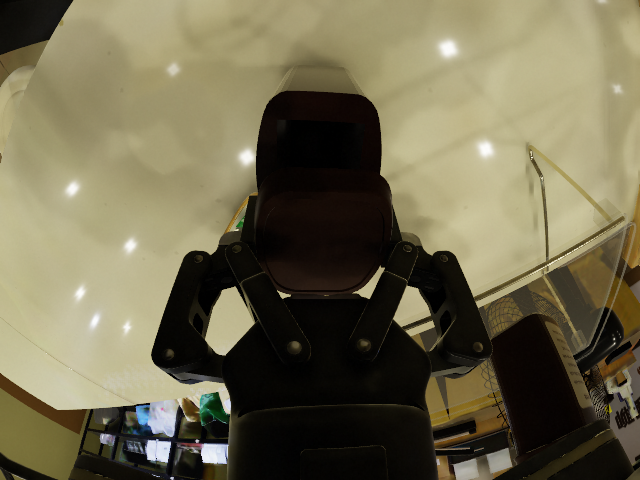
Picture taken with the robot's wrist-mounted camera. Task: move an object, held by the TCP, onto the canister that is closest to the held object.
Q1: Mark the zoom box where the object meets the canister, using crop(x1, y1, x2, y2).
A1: crop(120, 20, 510, 410)
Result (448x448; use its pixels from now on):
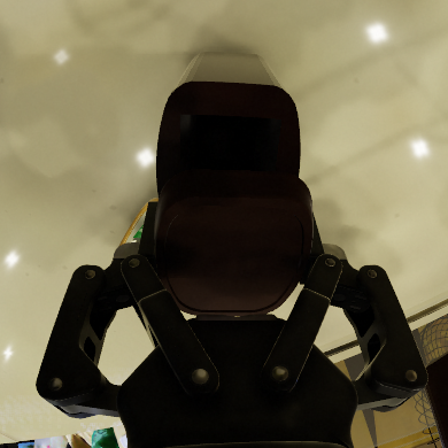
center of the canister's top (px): (227, 182)
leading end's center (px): (231, 249)
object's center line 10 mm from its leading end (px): (231, 266)
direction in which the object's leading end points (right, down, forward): [-0.03, -0.81, 0.59]
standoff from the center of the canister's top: 13.1 mm
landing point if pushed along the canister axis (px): (230, 232)
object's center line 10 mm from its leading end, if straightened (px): (231, 263)
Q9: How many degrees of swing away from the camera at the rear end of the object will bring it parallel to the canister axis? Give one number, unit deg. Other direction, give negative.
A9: -14
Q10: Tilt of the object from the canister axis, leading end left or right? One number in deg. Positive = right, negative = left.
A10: -1
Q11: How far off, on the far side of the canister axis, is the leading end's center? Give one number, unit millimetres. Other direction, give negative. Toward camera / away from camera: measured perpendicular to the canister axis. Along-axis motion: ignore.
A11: 28.8
